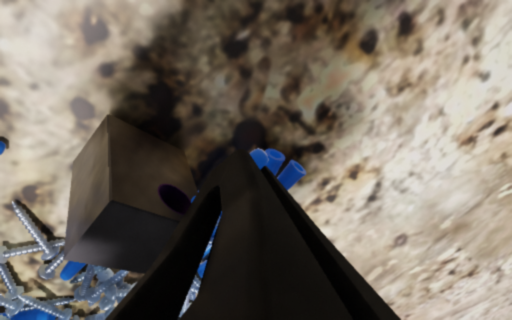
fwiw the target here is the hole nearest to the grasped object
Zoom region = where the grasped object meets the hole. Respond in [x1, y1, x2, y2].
[110, 100, 290, 280]
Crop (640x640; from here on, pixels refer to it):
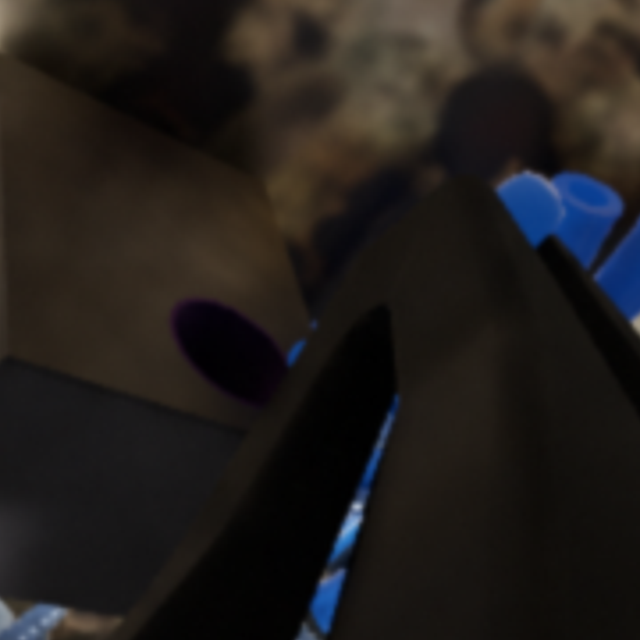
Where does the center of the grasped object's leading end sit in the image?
(327, 385)
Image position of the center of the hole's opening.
(235, 351)
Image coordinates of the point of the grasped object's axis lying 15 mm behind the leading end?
(441, 284)
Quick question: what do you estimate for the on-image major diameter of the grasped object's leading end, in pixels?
103
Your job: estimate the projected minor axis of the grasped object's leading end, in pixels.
53
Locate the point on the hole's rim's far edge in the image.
(259, 328)
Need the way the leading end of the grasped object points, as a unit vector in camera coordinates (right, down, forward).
[-0.71, 0.63, 0.30]
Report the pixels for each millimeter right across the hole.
11.1
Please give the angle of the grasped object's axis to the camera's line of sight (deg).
60
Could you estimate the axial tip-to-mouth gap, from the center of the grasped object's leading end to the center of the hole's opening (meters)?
0.0030
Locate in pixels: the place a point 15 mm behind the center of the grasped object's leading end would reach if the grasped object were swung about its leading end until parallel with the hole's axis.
(432, 271)
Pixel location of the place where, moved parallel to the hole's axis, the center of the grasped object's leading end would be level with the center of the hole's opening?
(307, 407)
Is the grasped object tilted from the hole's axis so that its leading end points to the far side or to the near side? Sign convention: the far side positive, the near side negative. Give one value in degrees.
3
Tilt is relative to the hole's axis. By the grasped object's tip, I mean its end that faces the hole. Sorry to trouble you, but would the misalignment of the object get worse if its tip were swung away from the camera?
Yes
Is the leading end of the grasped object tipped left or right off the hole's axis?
left
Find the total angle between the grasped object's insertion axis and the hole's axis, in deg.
6
